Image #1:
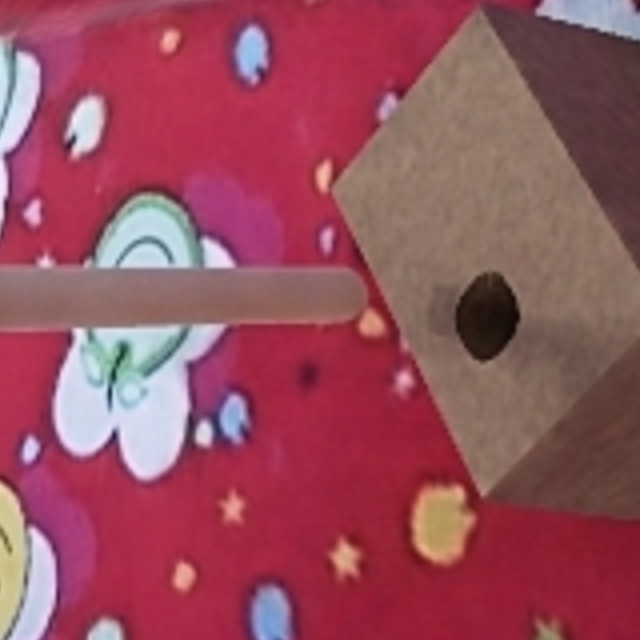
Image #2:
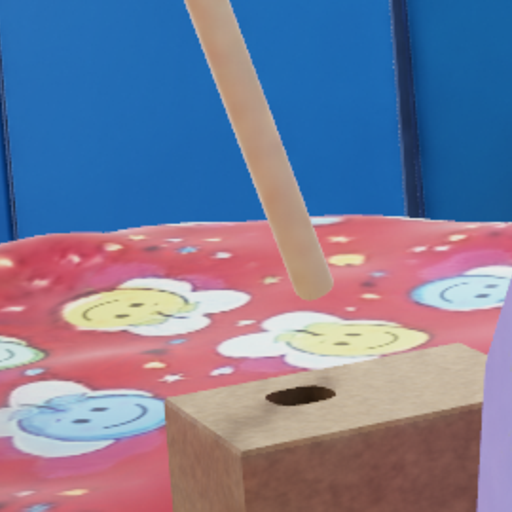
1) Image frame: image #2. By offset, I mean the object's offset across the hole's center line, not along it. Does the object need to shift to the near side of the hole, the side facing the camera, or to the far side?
near

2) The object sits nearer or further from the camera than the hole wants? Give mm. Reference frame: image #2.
Further, 6 mm.

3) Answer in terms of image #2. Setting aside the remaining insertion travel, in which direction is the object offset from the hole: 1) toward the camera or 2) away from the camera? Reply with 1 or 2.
2

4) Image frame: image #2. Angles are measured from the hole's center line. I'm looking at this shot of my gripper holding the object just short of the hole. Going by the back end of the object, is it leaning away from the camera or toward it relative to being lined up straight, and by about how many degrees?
Toward the camera, 18°

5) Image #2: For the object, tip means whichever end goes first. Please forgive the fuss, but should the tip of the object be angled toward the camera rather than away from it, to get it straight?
Yes

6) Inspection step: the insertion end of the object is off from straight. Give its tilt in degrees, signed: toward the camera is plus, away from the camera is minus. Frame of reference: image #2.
-18°

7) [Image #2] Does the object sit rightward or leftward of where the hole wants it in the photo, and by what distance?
Rightward, 3 mm

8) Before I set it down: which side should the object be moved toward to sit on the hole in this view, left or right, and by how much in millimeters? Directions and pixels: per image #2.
Left, 3 millimeters

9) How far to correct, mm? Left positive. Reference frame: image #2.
3 mm

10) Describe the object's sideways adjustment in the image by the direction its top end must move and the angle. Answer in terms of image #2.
Right, 14°
